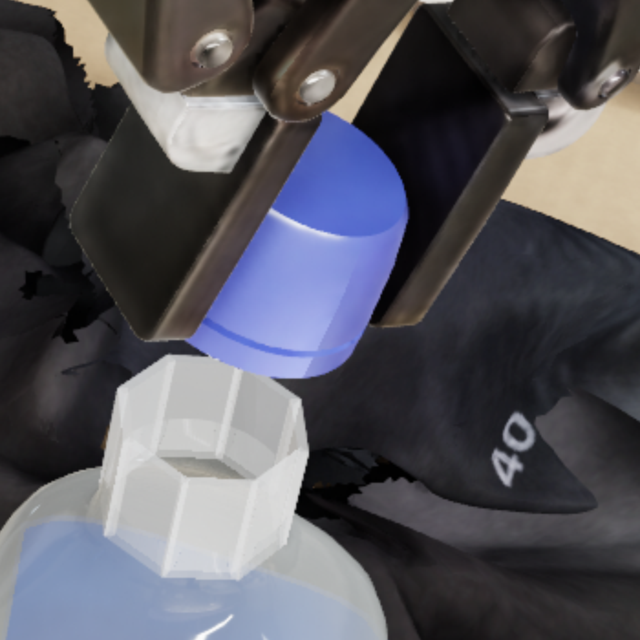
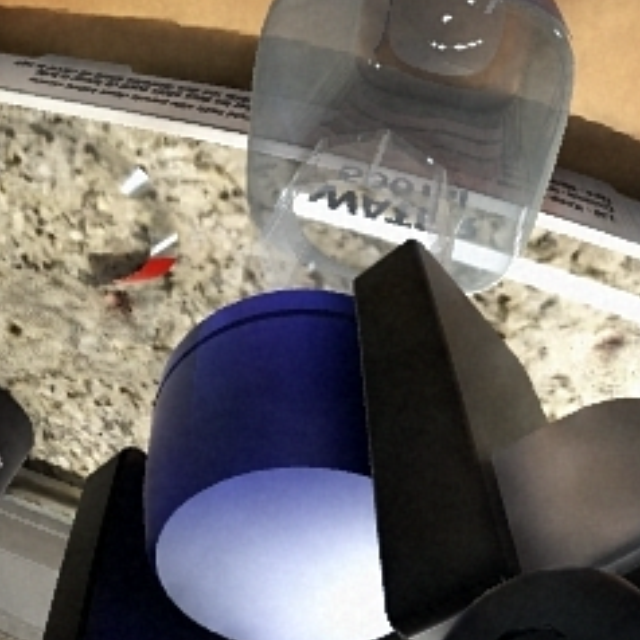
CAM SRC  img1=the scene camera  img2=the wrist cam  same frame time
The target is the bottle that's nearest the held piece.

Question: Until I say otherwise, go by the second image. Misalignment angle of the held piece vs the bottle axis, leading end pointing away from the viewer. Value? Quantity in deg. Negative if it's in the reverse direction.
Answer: 8
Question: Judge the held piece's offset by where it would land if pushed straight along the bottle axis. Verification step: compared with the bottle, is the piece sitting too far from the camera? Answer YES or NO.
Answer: YES
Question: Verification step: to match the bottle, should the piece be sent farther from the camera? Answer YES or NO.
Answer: NO
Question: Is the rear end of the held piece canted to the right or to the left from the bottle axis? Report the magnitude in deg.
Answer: 12° right
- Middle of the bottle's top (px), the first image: (213, 420)
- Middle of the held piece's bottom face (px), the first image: (240, 293)
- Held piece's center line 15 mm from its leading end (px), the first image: (289, 205)
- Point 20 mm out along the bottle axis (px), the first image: (239, 305)
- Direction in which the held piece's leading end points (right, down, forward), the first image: [-0.42, 0.71, 0.57]
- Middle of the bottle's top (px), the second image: (350, 265)
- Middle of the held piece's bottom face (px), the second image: (303, 414)
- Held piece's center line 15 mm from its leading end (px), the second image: (301, 518)
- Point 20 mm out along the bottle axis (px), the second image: (315, 359)
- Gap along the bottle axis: 25.1 mm
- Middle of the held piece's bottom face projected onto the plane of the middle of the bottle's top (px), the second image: (348, 288)
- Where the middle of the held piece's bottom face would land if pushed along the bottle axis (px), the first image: (207, 438)
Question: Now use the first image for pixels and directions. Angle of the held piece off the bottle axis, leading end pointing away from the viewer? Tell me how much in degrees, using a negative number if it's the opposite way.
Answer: -4
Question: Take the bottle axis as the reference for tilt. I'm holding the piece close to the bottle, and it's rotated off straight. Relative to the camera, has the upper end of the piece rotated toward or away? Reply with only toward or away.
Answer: away
